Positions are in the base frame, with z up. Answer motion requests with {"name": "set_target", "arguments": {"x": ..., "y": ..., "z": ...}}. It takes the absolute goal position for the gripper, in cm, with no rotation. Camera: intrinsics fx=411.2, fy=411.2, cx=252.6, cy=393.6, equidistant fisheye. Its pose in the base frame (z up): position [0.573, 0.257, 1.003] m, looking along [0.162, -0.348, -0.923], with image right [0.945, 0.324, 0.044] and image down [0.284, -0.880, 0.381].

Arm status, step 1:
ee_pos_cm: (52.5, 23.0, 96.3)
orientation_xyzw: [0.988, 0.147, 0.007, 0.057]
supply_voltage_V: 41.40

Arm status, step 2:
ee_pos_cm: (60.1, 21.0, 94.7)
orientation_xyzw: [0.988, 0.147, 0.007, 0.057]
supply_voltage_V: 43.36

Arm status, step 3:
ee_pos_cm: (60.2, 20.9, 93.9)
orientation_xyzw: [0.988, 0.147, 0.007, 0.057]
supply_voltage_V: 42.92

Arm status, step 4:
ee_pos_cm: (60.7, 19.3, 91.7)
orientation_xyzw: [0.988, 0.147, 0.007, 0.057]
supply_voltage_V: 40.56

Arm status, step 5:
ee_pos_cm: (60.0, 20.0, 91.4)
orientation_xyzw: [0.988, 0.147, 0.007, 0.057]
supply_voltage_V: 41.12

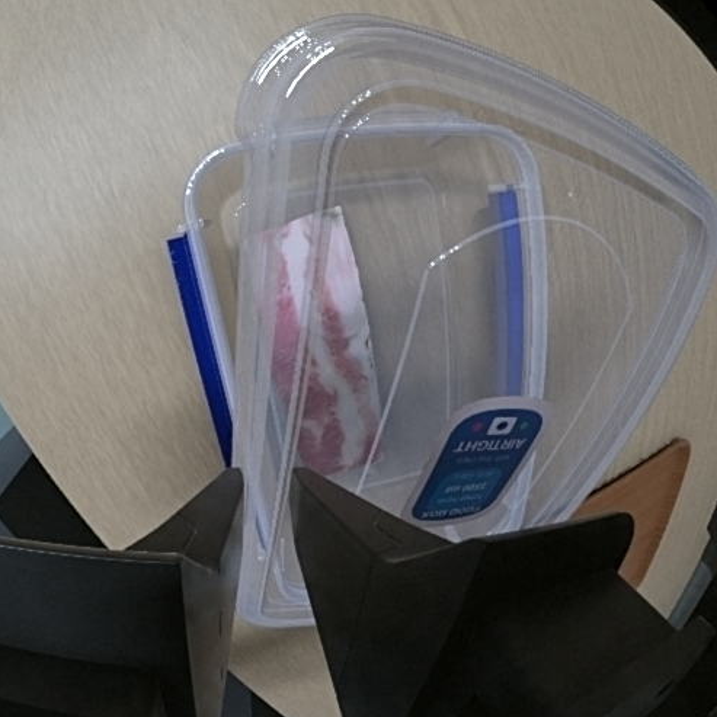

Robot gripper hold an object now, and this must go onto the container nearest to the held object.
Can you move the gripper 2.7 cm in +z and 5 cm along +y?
{"name": "set_target", "arguments": {"x": 60.0, "y": 25.0, "z": 94.1}}
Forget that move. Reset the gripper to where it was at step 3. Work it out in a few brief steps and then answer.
Now at (60.0, 20.0, 91.4)
Move by (0.2, 0.9, 2.5)
x: 60.0 + 0.2 = 60.2
y: 20.0 + 0.9 = 20.9
z: 91.4 + 2.5 = 93.9
Answer: {"name": "set_target", "arguments": {"x": 60.2, "y": 20.9, "z": 93.9}}
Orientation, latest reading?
[0.988, 0.147, 0.007, 0.057]
